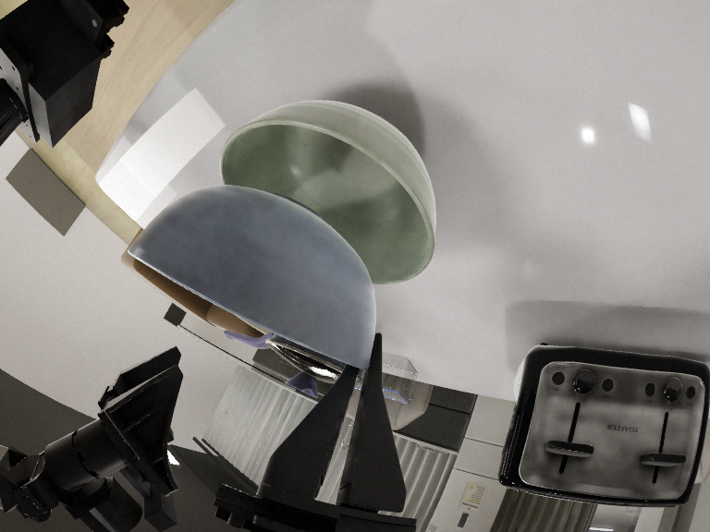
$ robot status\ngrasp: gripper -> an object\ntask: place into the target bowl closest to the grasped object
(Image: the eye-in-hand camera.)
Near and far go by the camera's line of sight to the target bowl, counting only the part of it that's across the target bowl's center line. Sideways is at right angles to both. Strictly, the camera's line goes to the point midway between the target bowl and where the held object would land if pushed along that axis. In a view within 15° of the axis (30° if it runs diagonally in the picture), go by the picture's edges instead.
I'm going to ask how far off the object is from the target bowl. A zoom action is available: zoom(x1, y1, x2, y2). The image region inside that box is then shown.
zoom(140, 10, 560, 430)
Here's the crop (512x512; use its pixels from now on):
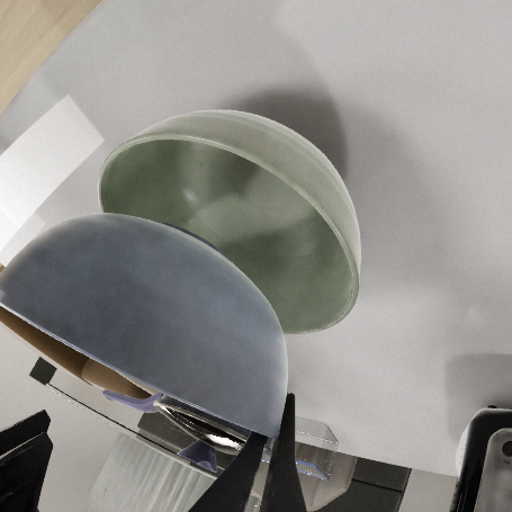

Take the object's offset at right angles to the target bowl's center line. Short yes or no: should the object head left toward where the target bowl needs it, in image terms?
No

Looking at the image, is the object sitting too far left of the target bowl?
Yes

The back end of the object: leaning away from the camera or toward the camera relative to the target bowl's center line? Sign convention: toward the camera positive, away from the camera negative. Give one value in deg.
-8

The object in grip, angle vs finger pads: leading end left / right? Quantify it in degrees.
Right, 9°
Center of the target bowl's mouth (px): [216, 256]
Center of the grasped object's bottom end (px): [187, 254]
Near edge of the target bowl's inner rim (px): [275, 173]
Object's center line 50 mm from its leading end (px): [134, 355]
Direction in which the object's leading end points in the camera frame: [0.39, -0.87, 0.30]
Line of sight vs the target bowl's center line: 60°
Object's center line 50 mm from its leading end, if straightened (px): [130, 350]
